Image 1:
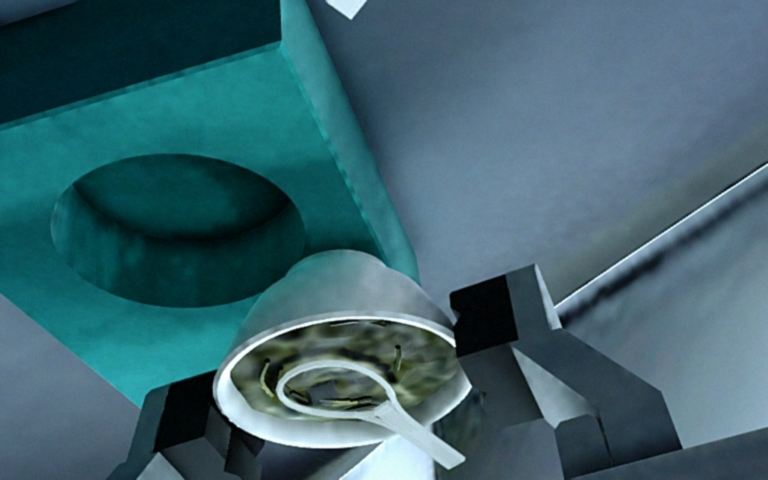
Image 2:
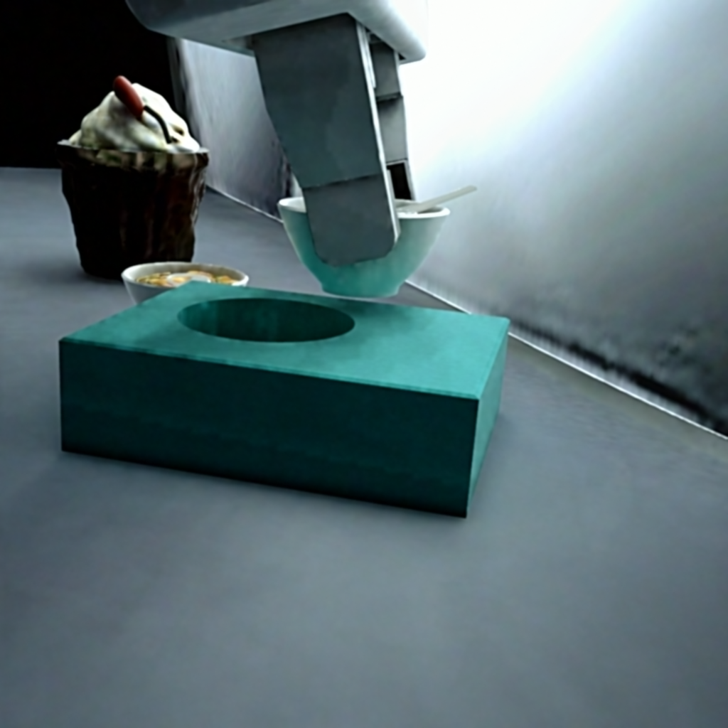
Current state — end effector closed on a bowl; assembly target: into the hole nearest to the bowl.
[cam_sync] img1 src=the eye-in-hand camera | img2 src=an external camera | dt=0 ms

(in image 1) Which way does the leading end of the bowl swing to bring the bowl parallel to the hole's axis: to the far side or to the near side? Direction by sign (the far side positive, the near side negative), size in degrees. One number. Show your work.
Leading end at (337,283)
20 mm back along its center line: (345,380)
If it were straight, that would be at (345,382)
The difference has a component of 2.1 px to the near side
At about 2.97 px/mm, that's 2.1 / 2.97 = 0.7 mm
Its rear end leans asin(0.7 / 20) = 2° that way, so its leading end points to the far side
So: -2
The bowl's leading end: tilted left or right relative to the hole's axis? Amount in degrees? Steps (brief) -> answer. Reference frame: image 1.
Leading end at (337,283)
20 mm back along its center line: (345,380)
If it were straight, that would be at (345,382)
The difference has a component of 0.5 px right
At about 6.02 px/mm, that's 0.5 / 6.02 = 0.1 mm
Its rear end leans asin(0.1 / 20) = 0° that way
So: 0 deg
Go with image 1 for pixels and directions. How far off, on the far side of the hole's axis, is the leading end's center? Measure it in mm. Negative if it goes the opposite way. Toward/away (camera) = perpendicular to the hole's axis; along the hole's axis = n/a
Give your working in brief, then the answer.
Image 1: leading end at (337,283), hole at (181,239)
Image 2: leading end at (359,290), hole at (267,318)
Let g be the gap along the axis, d the offset away from image 1's camera, and s the offset to the right in image 1
s ≈ 27.0 mm
In image 1 it looks 6.2 mm out along the axis: 0.79 g + 0.61 d - 0.07 s = 6.2
In image 2 it looks 8.2 mm out along the axis: 0.97 g - 0.16 d + 0.19 s = 8.2
Solving: g = 4.4 mm, d = 7.6 mm
So: +7.6
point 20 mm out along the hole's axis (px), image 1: (175,339)
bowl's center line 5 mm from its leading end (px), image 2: (360,271)
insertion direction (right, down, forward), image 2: [-0.07, 0.96, 0.29]
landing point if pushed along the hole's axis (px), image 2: (358,307)
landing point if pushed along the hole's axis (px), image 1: (335,263)
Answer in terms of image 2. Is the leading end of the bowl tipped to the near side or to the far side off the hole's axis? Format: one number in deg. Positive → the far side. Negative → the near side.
-1
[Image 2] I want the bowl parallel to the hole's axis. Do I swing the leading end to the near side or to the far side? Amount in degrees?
1 deg to the far side
